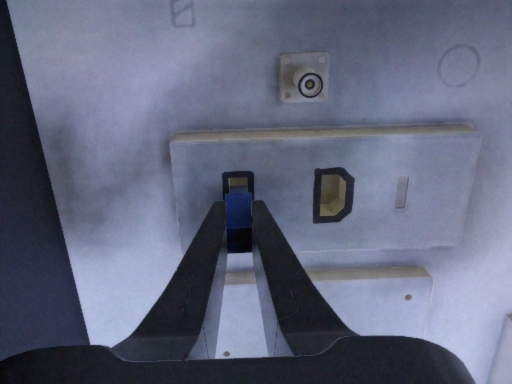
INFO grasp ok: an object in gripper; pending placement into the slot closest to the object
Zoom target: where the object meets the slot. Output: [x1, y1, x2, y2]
[160, 140, 270, 250]
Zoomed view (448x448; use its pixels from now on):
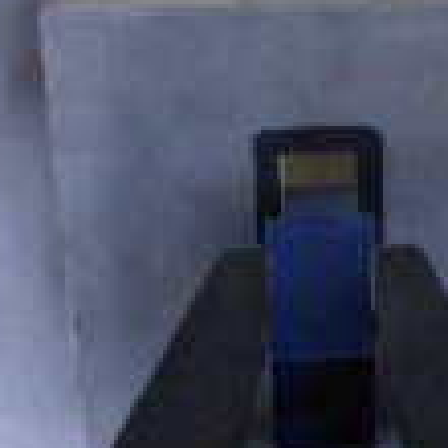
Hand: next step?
Move the object 3 mm to the near side. Then push it straight in.
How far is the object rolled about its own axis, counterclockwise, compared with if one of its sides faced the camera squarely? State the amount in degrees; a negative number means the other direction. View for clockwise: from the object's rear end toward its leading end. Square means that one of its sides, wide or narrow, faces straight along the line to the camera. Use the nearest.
1.8
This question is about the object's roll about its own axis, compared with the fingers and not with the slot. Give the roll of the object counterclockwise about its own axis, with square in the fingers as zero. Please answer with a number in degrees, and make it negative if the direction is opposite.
1.7
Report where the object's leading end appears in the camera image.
(323, 272)
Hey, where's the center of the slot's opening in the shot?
(321, 245)
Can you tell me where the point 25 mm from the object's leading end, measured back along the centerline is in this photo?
(326, 407)
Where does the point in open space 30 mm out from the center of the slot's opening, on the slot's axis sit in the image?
(320, 407)
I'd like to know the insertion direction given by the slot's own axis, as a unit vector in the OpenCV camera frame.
[-0.03, -0.41, 0.91]
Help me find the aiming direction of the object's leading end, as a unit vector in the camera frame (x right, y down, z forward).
[-0.05, -0.42, 0.91]
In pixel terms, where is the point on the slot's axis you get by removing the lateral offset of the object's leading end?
(321, 246)
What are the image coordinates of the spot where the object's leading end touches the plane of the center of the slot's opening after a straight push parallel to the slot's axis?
(323, 272)
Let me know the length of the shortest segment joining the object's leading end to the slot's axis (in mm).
3 mm
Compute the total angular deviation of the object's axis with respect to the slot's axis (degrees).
0.8°
